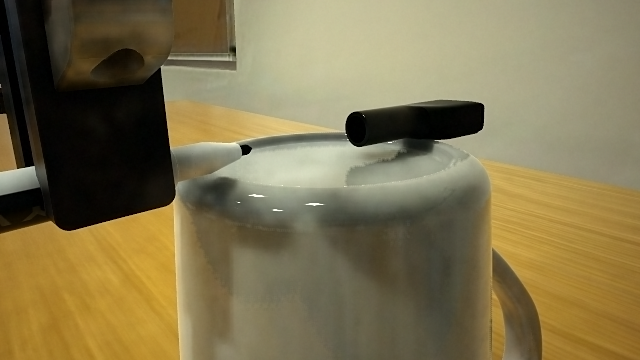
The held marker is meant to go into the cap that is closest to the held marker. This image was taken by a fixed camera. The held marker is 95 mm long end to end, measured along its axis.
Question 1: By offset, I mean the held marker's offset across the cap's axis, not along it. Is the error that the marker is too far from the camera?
No
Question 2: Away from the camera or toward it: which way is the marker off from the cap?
toward
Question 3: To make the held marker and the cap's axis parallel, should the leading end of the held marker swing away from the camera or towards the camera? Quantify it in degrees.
3 degrees towards
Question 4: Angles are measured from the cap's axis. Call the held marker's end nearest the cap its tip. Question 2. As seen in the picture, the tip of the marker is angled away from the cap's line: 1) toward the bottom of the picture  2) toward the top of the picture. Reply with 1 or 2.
2
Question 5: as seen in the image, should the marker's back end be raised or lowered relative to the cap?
it should be raised.
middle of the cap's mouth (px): [356, 129]
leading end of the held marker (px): [252, 148]
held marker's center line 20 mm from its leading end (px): [172, 165]
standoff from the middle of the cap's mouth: 34.1 mm
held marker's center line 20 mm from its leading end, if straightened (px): [169, 162]
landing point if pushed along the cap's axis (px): [360, 130]
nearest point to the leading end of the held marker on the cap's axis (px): [248, 147]
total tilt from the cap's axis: 4 degrees
